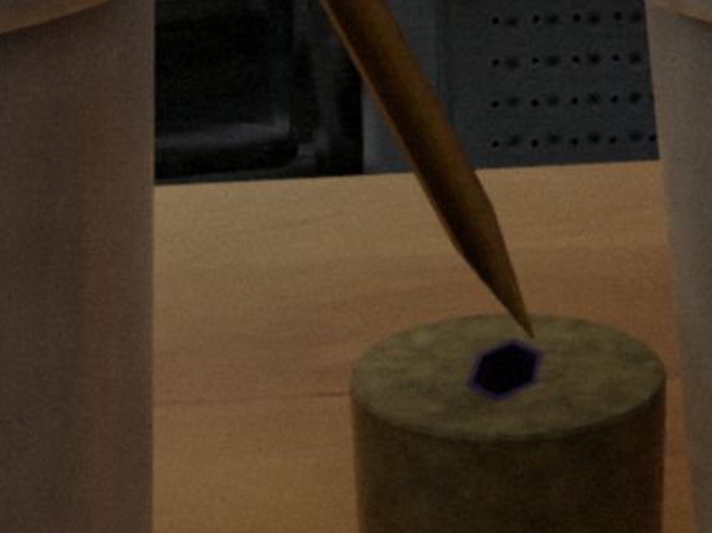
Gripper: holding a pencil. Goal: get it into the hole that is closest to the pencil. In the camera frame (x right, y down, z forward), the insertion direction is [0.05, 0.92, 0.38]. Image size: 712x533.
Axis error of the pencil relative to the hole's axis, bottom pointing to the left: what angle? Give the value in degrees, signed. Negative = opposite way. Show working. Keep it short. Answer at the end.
Bottom at (533,337)
30 mm back along its center line: (413,112)
If it were straight, that would be at (530,68)
The difference has a component of 116.3 px to the left
At about 9.77 px/mm, that's 116.3 / 9.77 = 11.9 mm
Its rear end leans asin(11.9 / 30) = 23° that way, so its bottom points to the right
Answer: -23
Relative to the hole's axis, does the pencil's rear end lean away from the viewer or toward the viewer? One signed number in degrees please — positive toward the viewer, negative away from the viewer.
11
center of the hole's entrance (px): (506,368)
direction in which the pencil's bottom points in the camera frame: [0.45, 0.76, 0.47]
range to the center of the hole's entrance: 18.0 cm
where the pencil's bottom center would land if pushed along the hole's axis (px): (533,366)
